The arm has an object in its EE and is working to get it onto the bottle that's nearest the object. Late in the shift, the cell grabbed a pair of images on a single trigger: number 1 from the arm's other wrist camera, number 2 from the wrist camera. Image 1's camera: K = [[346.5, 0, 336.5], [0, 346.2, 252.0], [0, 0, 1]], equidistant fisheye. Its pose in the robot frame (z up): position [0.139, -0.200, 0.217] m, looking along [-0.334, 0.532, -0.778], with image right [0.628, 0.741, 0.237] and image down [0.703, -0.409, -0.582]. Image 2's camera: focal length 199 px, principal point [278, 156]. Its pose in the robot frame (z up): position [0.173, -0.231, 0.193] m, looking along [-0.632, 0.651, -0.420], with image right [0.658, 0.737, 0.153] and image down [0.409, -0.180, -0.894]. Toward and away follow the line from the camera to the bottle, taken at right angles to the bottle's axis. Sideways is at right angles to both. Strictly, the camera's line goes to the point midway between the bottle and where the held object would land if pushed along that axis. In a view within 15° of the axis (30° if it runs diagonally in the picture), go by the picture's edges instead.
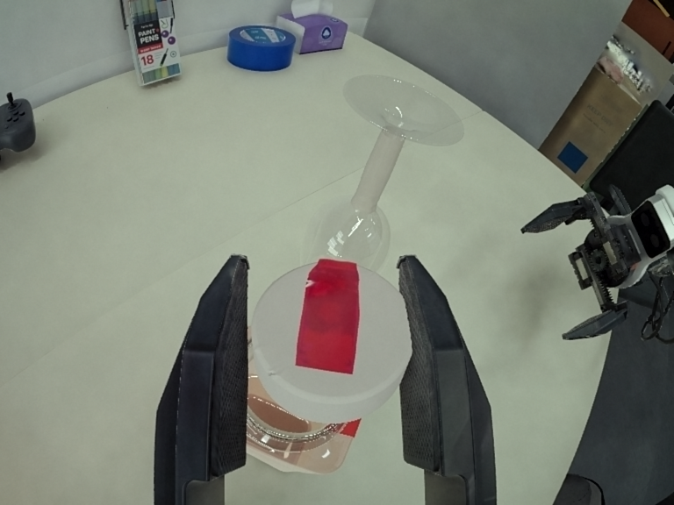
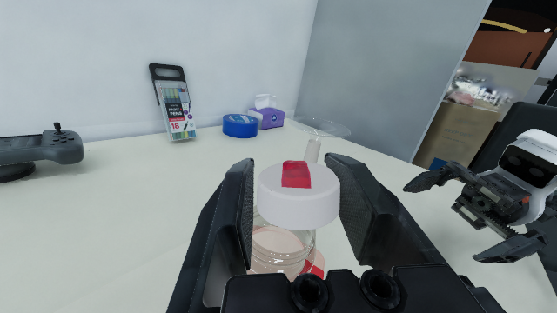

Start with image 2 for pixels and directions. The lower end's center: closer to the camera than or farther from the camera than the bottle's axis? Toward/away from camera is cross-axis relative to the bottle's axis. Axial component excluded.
farther
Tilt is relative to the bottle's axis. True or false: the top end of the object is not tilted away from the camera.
False
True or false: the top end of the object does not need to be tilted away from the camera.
True
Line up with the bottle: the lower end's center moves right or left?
left
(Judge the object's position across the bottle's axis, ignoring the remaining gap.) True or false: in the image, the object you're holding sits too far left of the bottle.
False
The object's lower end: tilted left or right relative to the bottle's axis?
right
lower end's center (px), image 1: [331, 349]
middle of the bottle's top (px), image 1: [297, 376]
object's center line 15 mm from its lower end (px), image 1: [334, 321]
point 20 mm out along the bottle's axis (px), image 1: [309, 353]
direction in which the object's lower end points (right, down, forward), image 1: [-0.06, 0.66, 0.75]
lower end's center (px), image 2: [297, 202]
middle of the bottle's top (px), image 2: [280, 223]
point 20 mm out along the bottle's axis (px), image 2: [287, 189]
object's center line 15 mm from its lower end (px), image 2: [298, 174]
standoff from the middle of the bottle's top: 9.8 mm
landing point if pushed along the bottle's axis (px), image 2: [294, 217]
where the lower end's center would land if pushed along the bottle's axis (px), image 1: [323, 360]
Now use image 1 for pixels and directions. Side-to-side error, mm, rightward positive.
4.1 mm
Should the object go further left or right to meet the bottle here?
left
